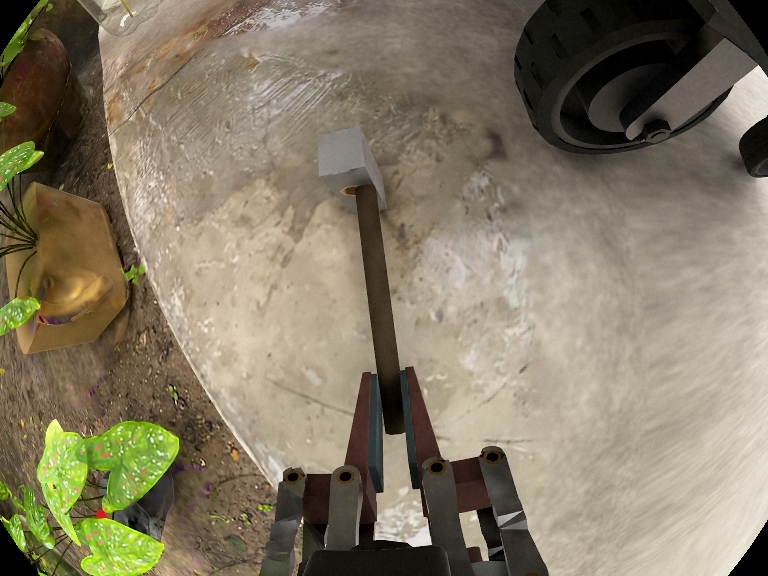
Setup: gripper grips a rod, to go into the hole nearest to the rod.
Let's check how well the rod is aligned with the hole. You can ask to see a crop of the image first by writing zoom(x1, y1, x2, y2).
zoom(300, 130, 420, 250)
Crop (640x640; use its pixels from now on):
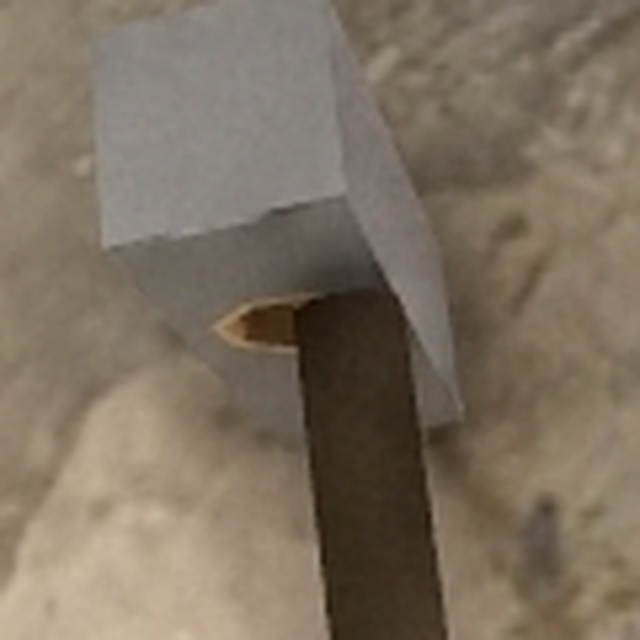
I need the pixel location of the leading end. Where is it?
(348, 309)
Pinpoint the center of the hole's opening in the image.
(294, 324)
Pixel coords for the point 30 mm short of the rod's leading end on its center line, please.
(382, 583)
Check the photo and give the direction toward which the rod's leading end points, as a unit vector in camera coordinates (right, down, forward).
[-0.13, -0.99, 0.09]
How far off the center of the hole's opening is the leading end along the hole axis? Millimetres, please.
3 mm
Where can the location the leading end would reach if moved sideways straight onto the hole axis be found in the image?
(297, 349)
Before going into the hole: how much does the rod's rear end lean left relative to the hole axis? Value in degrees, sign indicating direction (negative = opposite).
0
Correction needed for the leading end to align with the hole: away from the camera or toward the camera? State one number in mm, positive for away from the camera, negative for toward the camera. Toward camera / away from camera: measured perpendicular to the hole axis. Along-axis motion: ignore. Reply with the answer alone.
9
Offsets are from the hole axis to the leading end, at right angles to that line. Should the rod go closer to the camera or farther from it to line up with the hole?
Farther
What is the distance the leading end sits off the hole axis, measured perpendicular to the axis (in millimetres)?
11 mm
